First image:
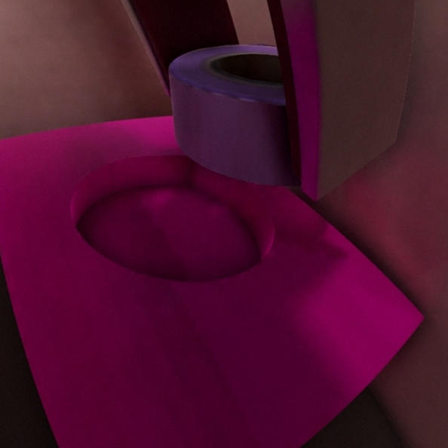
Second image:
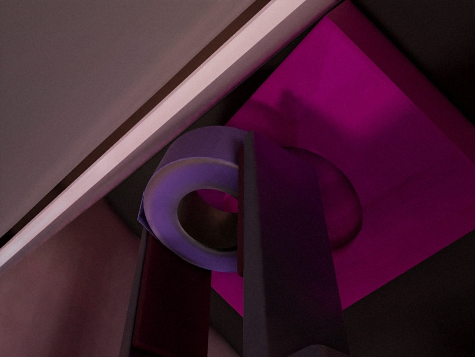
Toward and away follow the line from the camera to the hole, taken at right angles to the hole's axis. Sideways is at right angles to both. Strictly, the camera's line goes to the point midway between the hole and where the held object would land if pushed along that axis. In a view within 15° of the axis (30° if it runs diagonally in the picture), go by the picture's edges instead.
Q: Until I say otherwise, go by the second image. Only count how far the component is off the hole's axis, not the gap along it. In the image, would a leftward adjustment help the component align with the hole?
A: No

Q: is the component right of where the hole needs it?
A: no

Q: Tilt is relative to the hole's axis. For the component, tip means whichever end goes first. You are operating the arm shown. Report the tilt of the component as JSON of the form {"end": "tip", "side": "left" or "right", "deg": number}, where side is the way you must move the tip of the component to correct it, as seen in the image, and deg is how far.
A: {"end": "tip", "side": "right", "deg": 13}

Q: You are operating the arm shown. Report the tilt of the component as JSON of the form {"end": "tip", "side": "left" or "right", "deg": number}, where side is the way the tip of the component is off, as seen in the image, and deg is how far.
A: {"end": "tip", "side": "left", "deg": 13}

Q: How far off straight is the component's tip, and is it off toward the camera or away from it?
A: 3°, toward the camera

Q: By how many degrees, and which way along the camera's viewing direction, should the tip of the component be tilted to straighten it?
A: 3° away from the camera

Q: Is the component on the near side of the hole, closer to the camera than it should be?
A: Yes

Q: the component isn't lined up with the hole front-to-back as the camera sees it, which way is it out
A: forward, toward the camera
